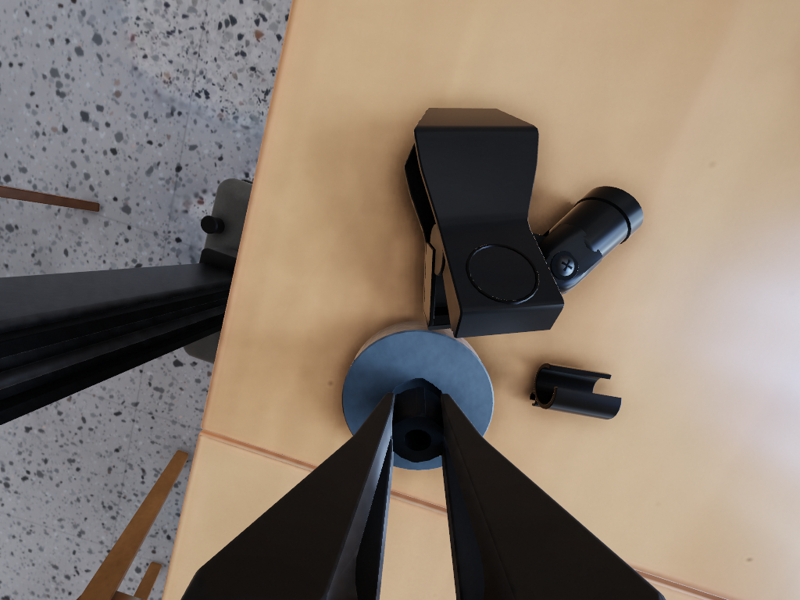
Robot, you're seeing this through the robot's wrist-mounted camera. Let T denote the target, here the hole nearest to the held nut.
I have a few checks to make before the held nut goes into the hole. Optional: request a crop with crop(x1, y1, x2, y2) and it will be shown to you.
crop(340, 340, 480, 480)
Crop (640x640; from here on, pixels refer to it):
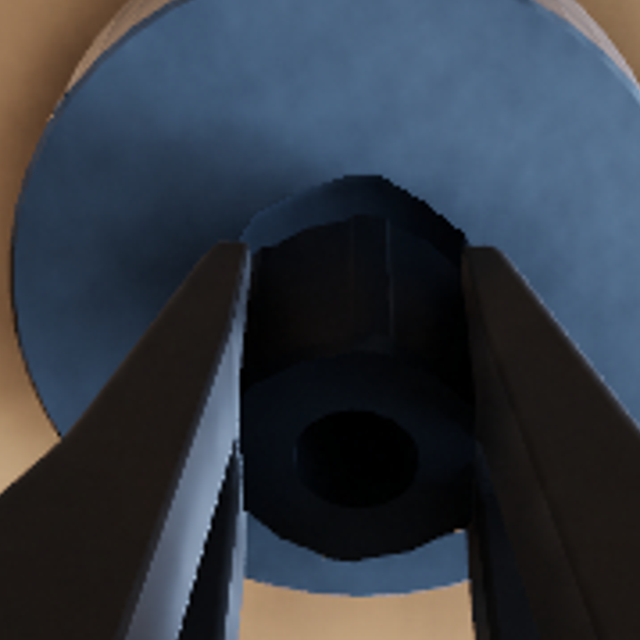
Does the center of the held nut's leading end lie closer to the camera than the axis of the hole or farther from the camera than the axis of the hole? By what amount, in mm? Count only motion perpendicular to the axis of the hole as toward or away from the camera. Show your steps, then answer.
Leading end at (355, 313), hole at (353, 293)
Gap along the axis ≈ 6.7 mm
Pushed straight in, it lands at (354, 273)
Its miss has a component of 19.4 px closer to the camera
Scale that way ≈ 10.24 px/mm
Offset = 19.4 / 10.24 = 1.9 mm
=> Closer, 1.9 mm
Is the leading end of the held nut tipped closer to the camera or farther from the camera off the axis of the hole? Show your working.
If it were straight, the held nut would be seen about 30° from end-on
It's seen about 40° from end-on
Its back end leans 40 - 30 = 10° farther from the camera, so its leading end points closer to the camera
=> Closer
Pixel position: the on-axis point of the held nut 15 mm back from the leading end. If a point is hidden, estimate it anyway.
(355, 451)
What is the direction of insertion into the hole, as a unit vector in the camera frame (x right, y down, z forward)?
[0.04, -0.17, 0.98]
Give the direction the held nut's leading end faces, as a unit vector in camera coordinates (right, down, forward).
[0.05, -0.34, 0.94]
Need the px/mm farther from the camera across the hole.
10.2
